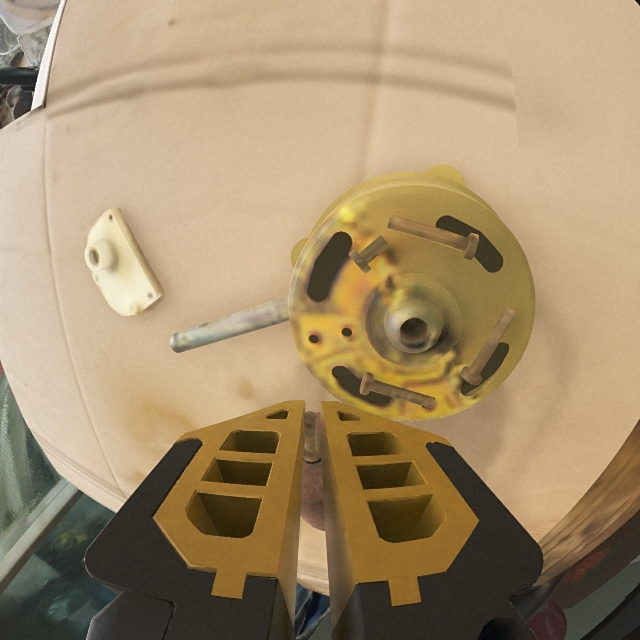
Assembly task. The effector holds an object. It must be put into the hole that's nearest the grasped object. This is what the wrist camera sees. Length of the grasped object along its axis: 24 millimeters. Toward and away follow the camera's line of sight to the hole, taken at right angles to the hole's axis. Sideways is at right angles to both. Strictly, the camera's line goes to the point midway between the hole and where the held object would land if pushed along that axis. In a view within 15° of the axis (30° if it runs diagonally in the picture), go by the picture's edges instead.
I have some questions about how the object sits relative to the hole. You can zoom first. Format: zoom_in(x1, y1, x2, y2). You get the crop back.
zoom_in(250, 400, 350, 500)
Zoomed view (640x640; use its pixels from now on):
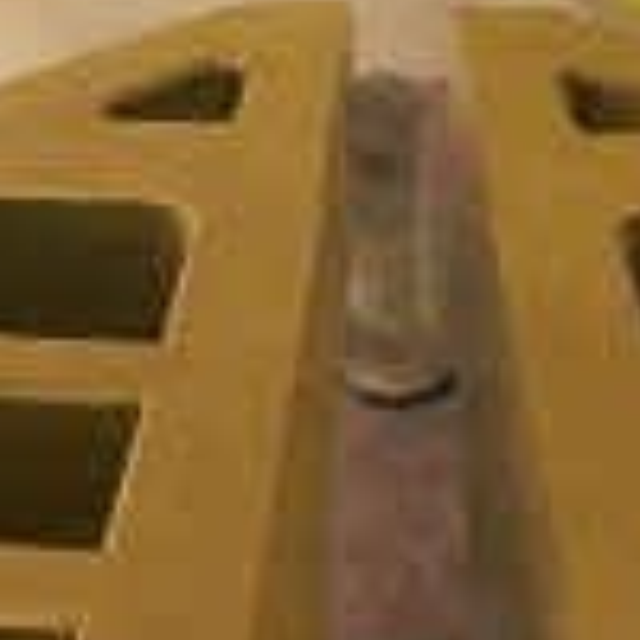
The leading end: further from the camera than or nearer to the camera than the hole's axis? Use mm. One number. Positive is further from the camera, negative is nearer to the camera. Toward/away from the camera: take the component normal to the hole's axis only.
-3
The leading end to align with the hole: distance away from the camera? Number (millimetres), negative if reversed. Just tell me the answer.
3
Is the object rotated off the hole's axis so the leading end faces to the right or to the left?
Left
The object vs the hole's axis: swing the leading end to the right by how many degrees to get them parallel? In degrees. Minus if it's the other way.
11
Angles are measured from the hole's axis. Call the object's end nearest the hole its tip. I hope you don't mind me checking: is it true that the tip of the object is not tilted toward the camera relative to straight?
Yes
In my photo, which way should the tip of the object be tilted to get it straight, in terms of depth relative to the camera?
Toward the camera
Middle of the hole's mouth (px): (408, 344)
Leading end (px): (395, 341)
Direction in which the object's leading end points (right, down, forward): [0.00, 0.75, 0.66]
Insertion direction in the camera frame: [0.26, 0.78, 0.58]
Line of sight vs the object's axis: 26°
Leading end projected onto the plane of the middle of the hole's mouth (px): (420, 384)
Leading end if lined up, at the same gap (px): (384, 300)
